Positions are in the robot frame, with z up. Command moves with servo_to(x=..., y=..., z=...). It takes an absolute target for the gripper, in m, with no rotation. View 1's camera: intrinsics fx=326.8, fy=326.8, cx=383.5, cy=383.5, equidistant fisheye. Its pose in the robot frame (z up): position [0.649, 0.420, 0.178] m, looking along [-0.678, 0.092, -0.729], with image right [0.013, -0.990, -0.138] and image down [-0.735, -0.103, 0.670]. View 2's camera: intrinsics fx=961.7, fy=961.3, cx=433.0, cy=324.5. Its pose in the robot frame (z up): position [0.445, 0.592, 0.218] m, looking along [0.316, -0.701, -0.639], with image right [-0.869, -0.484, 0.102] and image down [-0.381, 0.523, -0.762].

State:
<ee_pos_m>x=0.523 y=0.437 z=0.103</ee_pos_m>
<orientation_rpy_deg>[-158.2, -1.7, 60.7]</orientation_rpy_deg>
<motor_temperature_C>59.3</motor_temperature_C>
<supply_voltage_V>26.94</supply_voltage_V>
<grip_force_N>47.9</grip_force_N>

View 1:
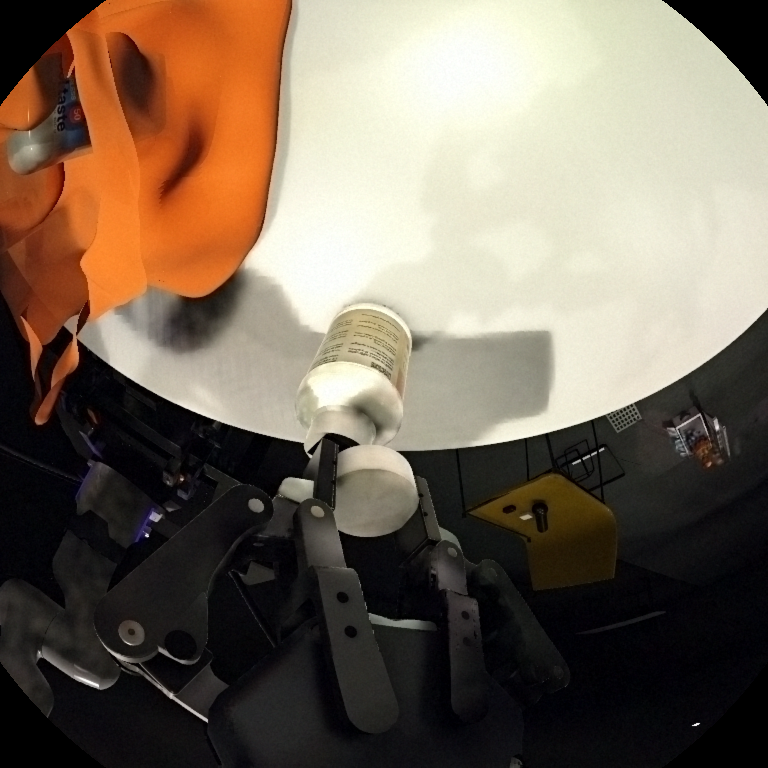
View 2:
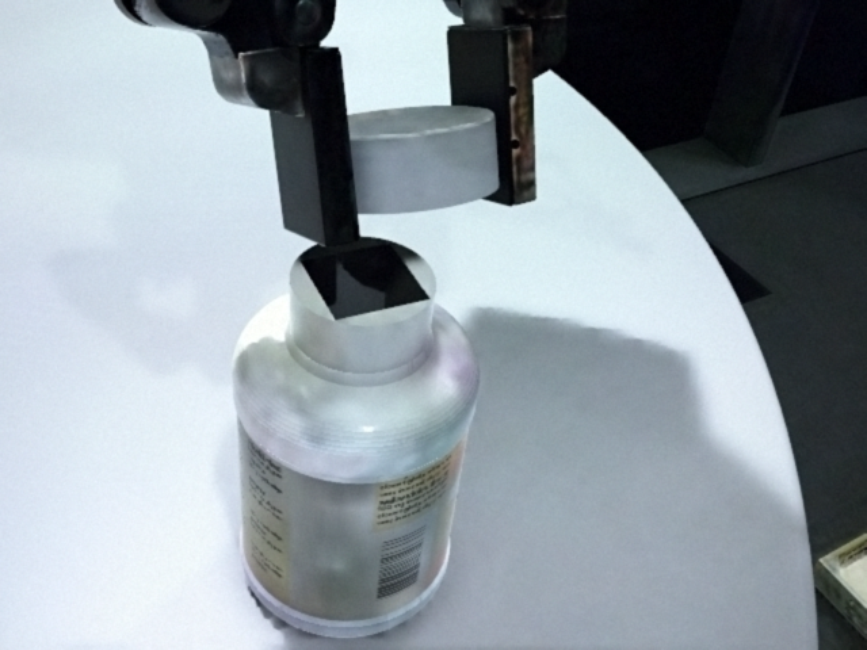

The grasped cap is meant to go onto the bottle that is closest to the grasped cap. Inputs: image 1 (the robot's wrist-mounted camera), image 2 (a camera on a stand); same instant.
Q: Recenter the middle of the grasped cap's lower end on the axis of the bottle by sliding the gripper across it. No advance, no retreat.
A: servo_to(x=0.523, y=0.454, z=0.103)
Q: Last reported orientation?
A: [-158.2, -1.7, 60.7]
